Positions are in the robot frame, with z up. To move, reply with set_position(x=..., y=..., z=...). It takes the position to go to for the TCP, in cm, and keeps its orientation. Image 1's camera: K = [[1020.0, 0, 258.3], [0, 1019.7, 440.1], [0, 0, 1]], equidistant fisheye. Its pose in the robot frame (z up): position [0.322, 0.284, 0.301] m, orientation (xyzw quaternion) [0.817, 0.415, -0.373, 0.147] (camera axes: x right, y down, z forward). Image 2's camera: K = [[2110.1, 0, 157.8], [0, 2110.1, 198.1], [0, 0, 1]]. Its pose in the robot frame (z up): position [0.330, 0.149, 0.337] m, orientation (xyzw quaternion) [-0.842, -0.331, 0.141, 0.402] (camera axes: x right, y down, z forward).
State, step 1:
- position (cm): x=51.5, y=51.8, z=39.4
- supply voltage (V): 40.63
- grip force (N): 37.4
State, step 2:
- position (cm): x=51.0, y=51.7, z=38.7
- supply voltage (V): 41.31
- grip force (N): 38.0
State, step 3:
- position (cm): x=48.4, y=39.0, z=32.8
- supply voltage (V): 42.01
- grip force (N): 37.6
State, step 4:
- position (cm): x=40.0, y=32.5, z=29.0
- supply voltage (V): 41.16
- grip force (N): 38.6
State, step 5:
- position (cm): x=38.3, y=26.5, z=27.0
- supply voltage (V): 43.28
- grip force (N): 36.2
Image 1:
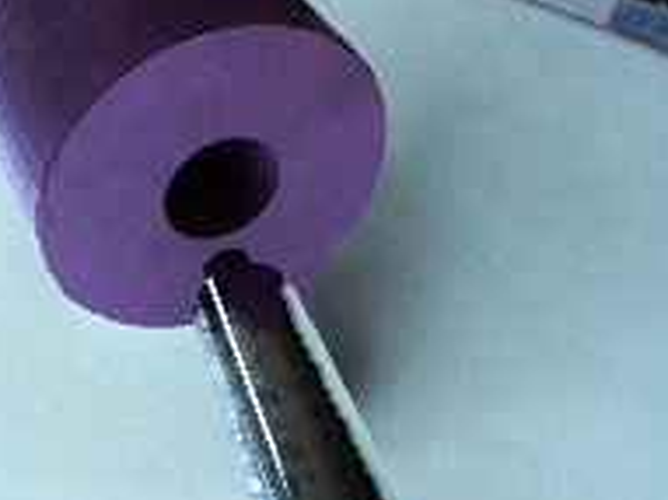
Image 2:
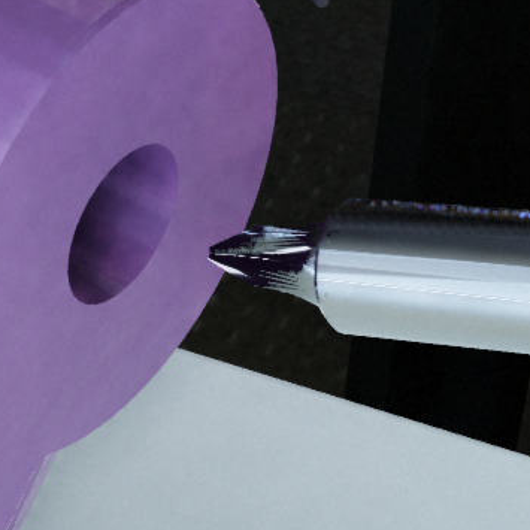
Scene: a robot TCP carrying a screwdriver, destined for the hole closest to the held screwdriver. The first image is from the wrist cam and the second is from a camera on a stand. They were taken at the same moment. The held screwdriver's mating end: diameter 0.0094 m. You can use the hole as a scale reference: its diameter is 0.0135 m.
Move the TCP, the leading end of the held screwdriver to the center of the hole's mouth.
set_position(x=37.3, y=26.6, z=26.6)
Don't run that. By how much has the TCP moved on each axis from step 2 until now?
x=-12.7, y=-25.2, z=-11.7
